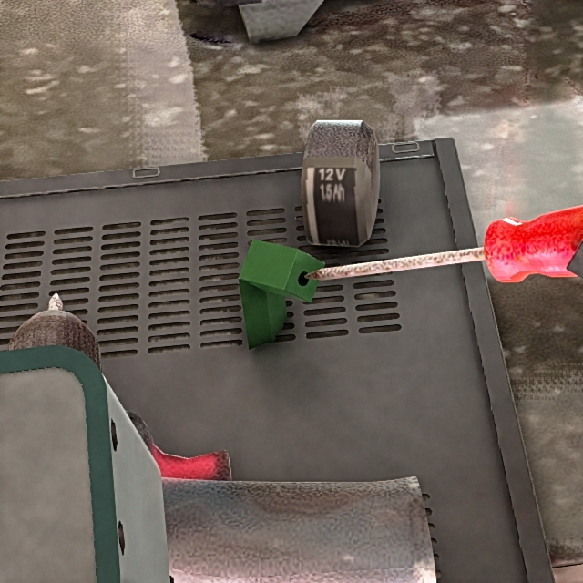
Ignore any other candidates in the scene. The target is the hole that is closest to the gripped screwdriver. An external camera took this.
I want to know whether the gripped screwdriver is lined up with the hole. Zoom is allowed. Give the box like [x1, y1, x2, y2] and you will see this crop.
[270, 230, 380, 340]
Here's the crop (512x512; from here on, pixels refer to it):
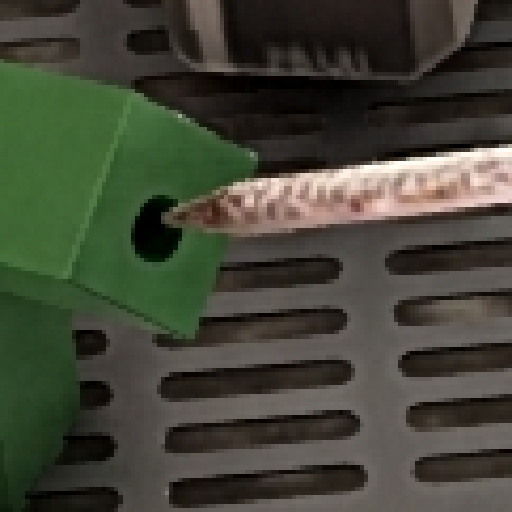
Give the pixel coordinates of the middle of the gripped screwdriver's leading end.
(165, 218)
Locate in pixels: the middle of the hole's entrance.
(158, 230)
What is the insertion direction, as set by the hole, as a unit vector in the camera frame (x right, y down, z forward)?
[-0.70, -0.18, 0.69]
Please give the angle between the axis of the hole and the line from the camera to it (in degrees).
47°
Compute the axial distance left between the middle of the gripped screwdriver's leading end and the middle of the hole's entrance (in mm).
2.0 mm
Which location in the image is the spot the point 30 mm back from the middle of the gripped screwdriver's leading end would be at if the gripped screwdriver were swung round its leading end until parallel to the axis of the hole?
(413, 279)
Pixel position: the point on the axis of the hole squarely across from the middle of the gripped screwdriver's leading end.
(173, 233)
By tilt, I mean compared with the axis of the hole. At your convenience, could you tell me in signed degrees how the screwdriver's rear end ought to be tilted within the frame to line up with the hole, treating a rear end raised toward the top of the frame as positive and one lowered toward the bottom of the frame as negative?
-16°
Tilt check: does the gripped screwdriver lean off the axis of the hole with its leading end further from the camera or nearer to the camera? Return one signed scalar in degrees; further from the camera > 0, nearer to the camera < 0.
-3
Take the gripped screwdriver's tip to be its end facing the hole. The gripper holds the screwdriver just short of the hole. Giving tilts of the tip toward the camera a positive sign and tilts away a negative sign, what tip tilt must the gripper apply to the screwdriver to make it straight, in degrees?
-3°
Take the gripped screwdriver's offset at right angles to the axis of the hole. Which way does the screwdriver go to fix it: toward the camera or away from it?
Away from the camera, 1.5 mm.
